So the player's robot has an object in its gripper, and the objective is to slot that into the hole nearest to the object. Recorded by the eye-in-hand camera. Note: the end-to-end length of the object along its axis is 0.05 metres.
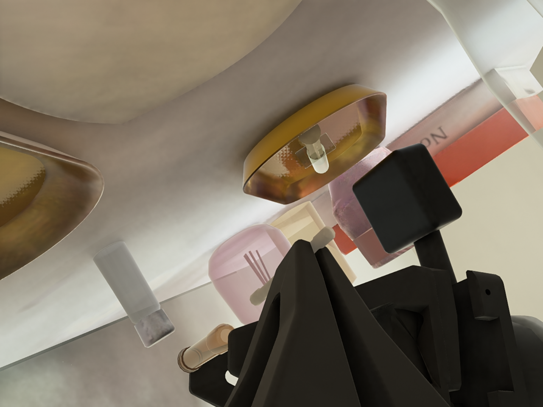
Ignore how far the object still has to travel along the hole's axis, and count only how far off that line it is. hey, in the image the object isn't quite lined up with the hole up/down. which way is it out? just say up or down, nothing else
up
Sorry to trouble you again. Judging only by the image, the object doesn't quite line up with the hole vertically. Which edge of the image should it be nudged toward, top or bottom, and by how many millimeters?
Bottom, 5 mm
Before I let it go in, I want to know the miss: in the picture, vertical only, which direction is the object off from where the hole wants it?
Up
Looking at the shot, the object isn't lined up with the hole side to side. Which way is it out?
Right
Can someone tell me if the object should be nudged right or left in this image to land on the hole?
It should be nudged left.
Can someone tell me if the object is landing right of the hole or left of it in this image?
It's landing right of it.
